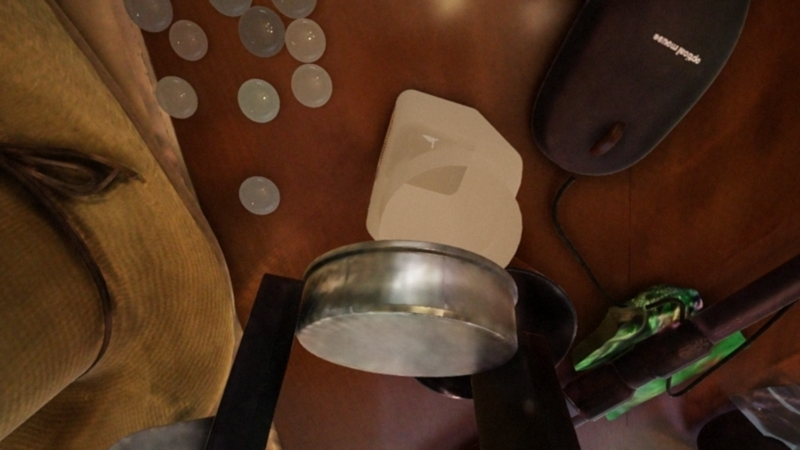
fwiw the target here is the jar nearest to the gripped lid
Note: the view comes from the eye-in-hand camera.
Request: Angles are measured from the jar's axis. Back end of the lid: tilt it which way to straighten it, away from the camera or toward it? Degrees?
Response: Toward the camera, 30°
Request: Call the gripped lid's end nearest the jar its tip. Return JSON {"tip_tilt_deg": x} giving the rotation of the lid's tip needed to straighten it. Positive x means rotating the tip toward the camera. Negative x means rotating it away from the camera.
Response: {"tip_tilt_deg": -30}
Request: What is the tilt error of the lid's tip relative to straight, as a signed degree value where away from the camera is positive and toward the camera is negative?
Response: -30°
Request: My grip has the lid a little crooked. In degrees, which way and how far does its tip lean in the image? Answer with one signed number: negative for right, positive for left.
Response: -8°
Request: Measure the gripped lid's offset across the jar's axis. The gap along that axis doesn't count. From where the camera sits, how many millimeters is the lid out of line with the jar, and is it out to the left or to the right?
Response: 11 mm, to the left
